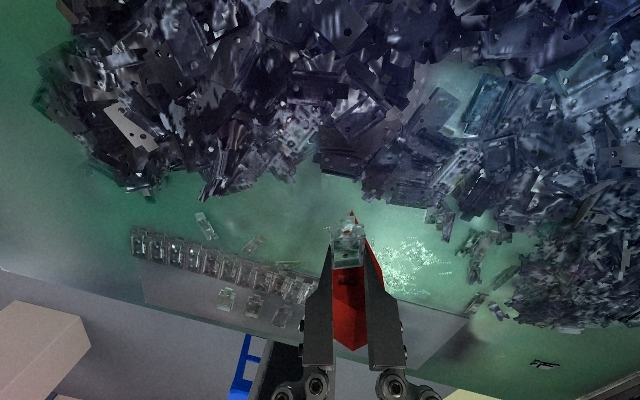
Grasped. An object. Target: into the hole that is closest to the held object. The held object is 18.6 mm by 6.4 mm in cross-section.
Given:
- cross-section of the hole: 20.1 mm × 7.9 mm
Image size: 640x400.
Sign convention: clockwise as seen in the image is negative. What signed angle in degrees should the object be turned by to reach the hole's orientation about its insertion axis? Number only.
-10.3
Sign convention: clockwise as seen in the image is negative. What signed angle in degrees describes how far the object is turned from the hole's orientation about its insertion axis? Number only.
10.3
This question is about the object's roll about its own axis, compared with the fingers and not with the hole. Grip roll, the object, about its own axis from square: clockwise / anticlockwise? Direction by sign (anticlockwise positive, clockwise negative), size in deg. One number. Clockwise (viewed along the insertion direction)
7.3
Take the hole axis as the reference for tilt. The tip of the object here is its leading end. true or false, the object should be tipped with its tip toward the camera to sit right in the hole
true
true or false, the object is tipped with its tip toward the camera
false
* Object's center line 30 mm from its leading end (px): (347, 230)
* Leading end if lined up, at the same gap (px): (355, 270)
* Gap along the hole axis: 8.9 mm
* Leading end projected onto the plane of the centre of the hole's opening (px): (346, 273)
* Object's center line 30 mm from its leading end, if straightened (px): (347, 224)
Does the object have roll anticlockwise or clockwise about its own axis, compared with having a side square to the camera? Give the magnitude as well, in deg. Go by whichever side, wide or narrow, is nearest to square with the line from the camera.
Anticlockwise, 11.5°
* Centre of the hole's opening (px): (354, 280)
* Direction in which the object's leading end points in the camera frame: [0.05, 0.76, 0.65]
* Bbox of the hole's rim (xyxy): [338, 274, 371, 286]
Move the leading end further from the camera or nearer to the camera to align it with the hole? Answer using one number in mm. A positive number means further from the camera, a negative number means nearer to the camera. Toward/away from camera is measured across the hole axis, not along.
-5.0
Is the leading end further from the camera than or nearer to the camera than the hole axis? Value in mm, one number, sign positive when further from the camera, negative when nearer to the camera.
5.0
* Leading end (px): (346, 263)
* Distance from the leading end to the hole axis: 7.5 mm
